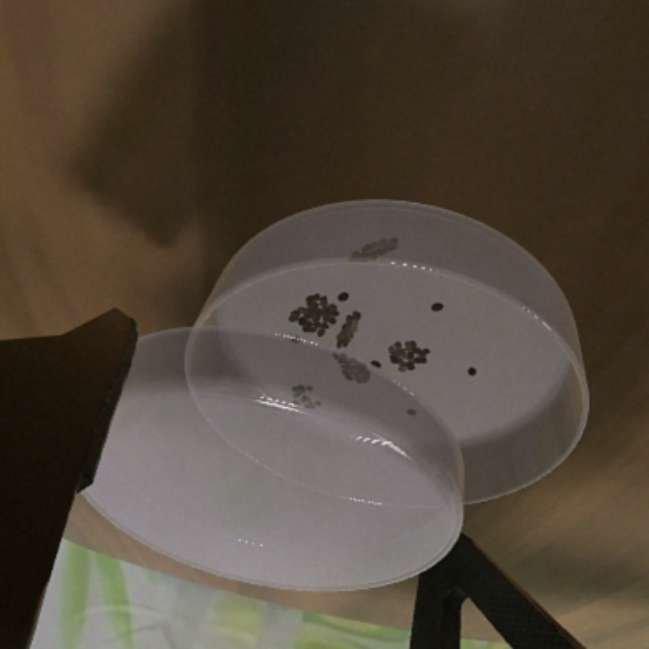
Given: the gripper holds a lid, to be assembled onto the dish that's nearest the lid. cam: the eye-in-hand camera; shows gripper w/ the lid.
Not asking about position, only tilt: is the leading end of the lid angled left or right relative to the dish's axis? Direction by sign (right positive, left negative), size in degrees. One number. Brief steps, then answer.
Leading end at (264,470)
10 mm back along its center line: (255,508)
If it were straight, that would be at (253,509)
The difference has a component of 2.0 px right
At about 4.42 px/mm, that's 2.0 / 4.42 = 0.5 mm
Its rear end leans asin(0.5 / 10) = 3° that way, so its leading end points left
=> -3

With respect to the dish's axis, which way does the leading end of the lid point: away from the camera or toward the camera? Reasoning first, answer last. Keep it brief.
If it were straight, the lid would be seen about 65° from end-on
It's seen about 60° from end-on
Its rear end leans 65 - 60 = 5° toward the camera, so its leading end points away from the camera
=> Away

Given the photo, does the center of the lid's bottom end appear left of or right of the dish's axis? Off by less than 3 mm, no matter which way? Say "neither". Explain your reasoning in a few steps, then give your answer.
Leading end at (264,470), dish at (380,421)
Gap along the axis ≈ 9.7 mm
Pushed straight on, it lands at (274,436)
Its miss has a component of 99.9 px left
Scale that way ≈ 4.37 px/mm
Offset = 99.9 / 4.37 = 22.9 mm
=> Left

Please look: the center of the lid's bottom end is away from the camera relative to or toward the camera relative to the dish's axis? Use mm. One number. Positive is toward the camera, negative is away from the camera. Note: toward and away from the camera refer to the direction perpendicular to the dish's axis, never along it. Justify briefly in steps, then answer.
Leading end at (264,470), dish at (380,421)
Gap along the axis ≈ 9.7 mm
Pushed straight on, it lands at (274,436)
Its miss has a component of 38.8 px away from the camera
Scale that way ≈ 2.25 px/mm
Offset = 38.8 / 2.25 = 17.2 mm
=> -17.2
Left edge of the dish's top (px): (183,374)
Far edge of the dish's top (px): (348,500)
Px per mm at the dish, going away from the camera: 2.6
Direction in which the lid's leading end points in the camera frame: [0.14, -0.75, 0.65]
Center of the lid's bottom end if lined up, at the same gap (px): (373,459)
